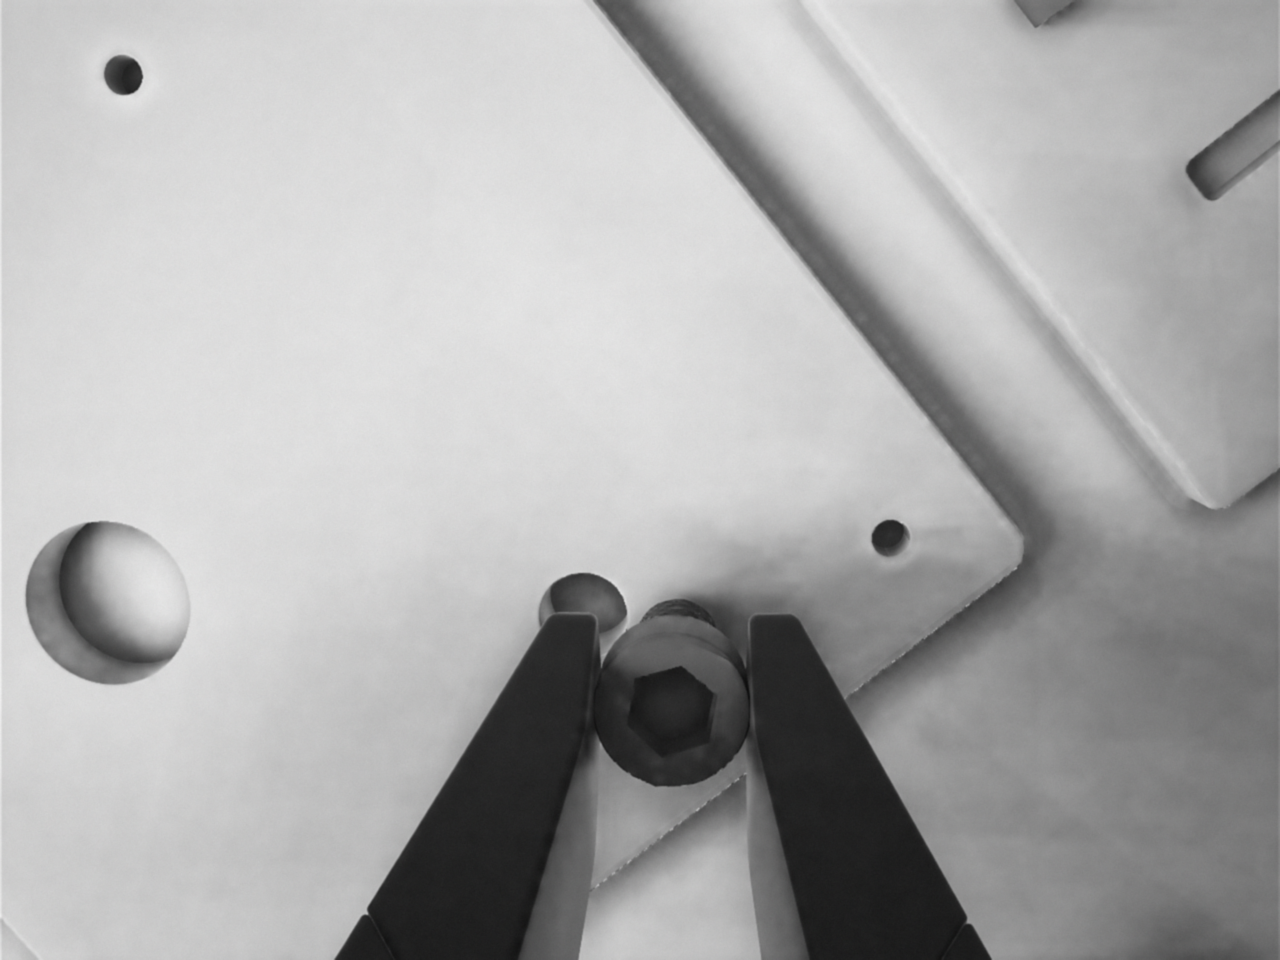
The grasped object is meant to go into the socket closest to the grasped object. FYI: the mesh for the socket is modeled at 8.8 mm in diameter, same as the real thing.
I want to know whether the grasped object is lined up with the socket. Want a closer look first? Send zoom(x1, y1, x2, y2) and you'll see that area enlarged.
zoom(370, 430, 880, 940)
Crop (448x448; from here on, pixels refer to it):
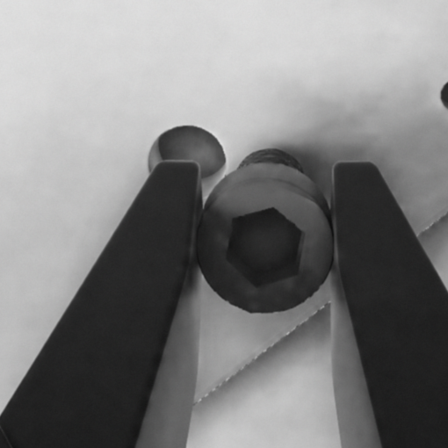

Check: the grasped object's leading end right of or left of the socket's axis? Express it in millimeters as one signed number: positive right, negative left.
9.7

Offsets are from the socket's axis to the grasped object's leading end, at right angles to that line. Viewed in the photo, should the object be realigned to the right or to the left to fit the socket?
Left

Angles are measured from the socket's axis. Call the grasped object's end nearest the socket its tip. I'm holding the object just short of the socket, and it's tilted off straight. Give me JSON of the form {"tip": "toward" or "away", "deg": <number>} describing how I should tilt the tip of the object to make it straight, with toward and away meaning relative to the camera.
{"tip": "toward", "deg": 4}
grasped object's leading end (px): (269, 183)
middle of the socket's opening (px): (187, 163)
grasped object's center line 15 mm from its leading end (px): (267, 214)
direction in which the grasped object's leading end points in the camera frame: [0.04, -0.10, 0.99]

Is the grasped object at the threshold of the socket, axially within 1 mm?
yes
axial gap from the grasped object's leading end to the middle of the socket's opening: 0.5 mm
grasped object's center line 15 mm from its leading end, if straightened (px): (265, 222)
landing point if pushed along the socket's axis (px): (269, 181)
